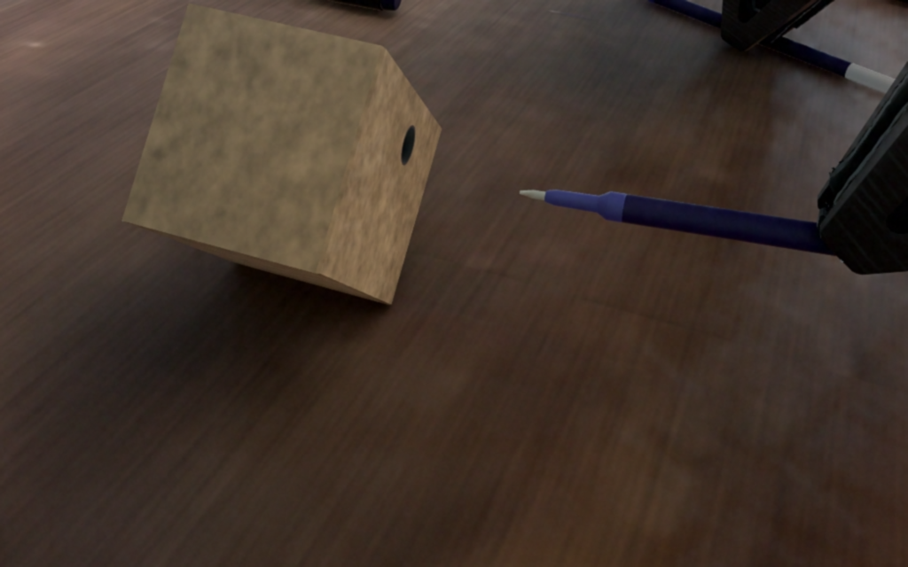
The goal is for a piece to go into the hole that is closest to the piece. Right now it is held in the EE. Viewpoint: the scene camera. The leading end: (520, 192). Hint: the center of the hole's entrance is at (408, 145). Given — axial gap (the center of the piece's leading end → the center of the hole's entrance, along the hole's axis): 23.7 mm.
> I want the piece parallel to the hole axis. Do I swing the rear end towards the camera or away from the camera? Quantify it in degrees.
Away, 3 degrees

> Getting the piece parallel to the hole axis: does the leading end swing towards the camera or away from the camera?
Towards

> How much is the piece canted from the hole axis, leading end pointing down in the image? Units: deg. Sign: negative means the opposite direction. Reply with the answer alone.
+5

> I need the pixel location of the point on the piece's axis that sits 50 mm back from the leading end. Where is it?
(792, 234)

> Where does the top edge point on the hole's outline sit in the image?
(412, 127)

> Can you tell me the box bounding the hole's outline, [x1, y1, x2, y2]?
[401, 127, 414, 163]

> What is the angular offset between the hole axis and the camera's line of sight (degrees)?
74 degrees

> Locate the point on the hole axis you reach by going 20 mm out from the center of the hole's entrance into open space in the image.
(506, 168)

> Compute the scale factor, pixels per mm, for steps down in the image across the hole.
5.2

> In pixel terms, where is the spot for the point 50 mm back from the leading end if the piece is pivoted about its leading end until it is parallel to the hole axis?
(786, 257)

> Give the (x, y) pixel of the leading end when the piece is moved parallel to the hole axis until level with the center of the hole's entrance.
(403, 163)

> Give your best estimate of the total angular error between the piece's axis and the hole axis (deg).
6 degrees

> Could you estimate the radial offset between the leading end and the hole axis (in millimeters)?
4 mm
